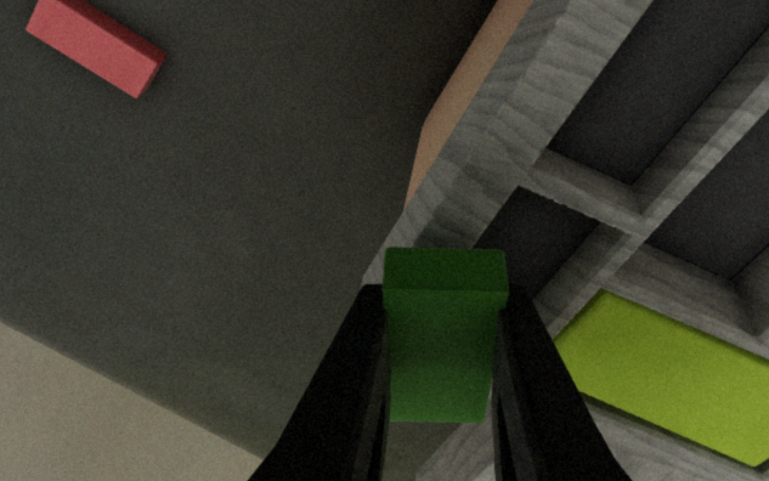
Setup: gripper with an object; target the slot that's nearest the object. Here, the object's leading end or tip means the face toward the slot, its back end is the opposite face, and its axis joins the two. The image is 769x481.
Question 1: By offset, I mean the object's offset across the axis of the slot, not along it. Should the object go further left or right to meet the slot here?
right

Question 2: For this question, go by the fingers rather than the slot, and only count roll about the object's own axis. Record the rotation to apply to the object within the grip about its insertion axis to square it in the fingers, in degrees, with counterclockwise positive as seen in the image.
+1.7°

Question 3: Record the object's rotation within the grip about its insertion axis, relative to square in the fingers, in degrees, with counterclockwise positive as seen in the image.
-1.7°

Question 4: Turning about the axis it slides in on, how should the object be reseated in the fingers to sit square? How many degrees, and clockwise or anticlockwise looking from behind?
1.7 degrees anticlockwise

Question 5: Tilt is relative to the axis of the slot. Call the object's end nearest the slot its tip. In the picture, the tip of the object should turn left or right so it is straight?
right

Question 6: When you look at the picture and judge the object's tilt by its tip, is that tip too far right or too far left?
The tip is too far left.

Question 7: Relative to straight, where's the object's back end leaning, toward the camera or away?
It's leaning away from the camera.

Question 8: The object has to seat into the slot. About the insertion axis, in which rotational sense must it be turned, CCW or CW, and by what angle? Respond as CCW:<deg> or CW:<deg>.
CW:23.1

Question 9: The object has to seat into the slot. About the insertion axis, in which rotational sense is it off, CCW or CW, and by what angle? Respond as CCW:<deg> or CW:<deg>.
CCW:23.1

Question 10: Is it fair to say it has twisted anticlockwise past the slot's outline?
Yes
